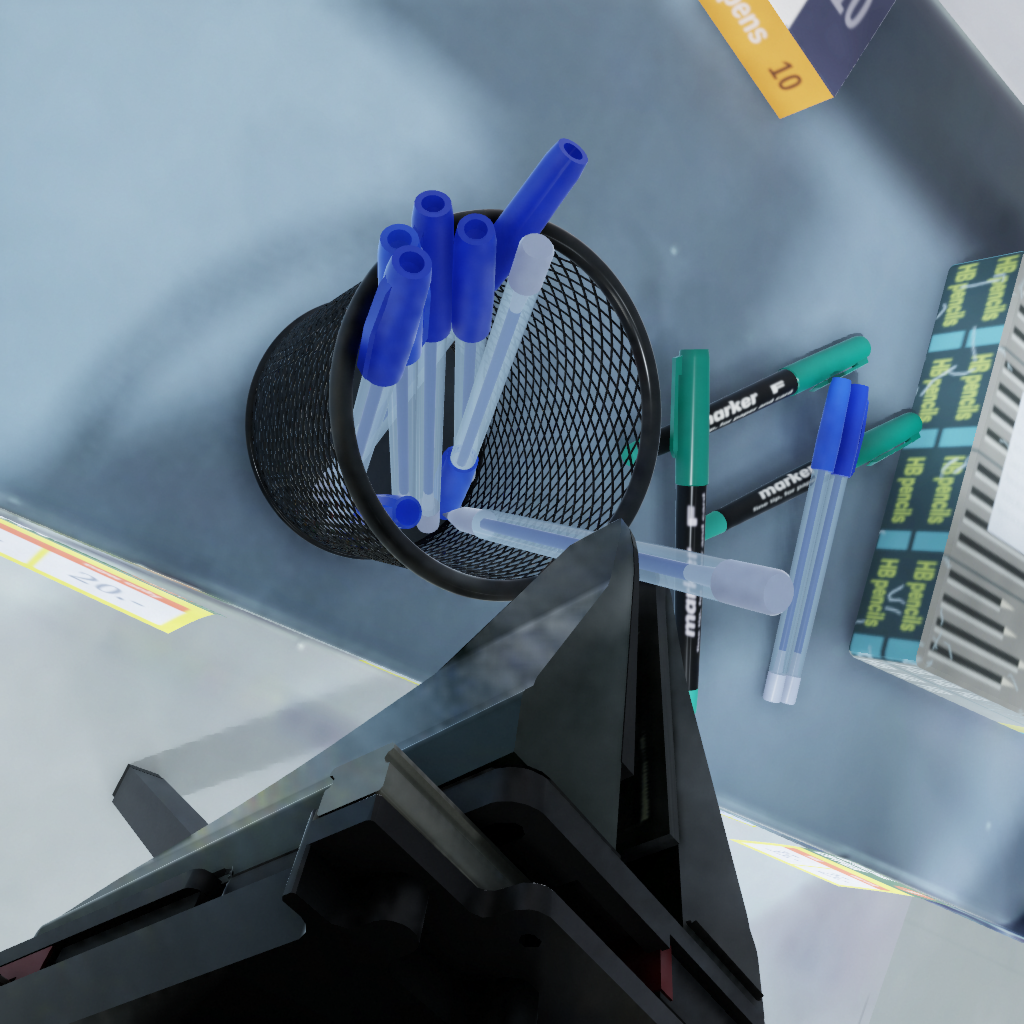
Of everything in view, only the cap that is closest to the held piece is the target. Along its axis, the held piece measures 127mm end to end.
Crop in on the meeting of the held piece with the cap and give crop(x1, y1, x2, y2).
crop(370, 470, 510, 610)
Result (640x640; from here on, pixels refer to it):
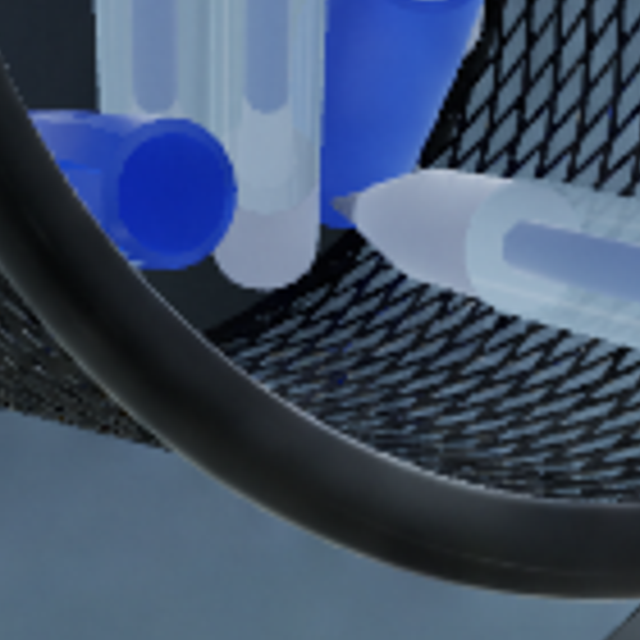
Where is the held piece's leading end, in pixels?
[335, 202]
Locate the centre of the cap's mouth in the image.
[171, 193]
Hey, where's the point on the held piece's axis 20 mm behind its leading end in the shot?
[486, 237]
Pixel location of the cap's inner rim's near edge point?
[115, 190]
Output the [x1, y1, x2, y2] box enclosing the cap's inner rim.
[116, 132, 225, 254]
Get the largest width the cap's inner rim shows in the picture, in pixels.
123
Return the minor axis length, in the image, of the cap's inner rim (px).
109
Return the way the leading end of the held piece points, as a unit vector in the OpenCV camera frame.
[-0.48, -0.10, 0.87]
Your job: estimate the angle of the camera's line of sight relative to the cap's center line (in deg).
27
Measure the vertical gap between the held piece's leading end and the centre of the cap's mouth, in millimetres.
15
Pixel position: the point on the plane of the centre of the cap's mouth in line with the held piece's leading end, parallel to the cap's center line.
[217, 195]
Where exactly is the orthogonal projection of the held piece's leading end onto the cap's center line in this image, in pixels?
[287, 200]
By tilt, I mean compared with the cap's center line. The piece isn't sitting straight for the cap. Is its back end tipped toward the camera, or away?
Toward
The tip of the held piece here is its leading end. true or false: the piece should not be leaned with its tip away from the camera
true
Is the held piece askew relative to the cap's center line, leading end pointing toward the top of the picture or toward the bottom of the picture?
up
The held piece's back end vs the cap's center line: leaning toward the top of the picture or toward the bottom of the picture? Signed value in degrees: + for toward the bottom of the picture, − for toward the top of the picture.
4
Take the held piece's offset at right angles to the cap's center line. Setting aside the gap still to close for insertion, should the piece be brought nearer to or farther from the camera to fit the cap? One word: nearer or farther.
nearer
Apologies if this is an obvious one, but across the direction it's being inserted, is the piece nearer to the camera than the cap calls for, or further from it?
further
